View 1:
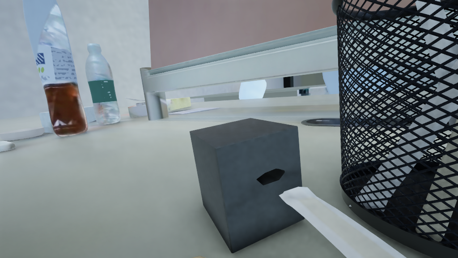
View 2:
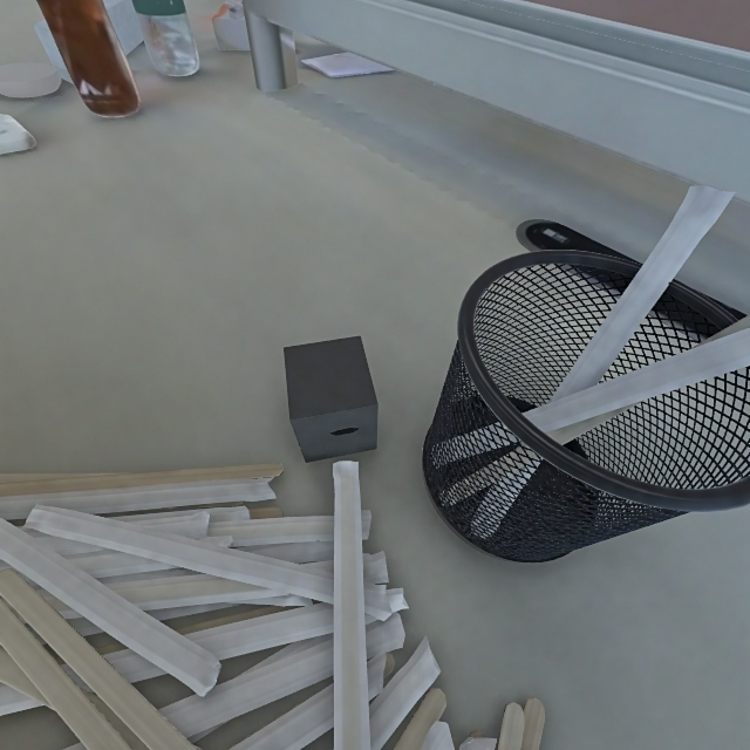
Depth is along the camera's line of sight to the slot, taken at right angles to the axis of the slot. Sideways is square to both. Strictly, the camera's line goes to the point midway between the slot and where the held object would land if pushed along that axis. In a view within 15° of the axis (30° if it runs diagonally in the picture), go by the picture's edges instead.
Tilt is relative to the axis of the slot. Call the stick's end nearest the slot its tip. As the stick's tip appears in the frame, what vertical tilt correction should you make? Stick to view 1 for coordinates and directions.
Tip tilted down
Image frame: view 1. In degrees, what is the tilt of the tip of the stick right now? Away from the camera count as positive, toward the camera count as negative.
+6°
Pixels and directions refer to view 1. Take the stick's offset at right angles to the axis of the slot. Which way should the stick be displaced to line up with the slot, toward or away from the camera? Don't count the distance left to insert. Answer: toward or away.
away
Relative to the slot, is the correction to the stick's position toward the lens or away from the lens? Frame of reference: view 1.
Away from the lens
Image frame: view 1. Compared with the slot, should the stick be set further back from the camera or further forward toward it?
Further back
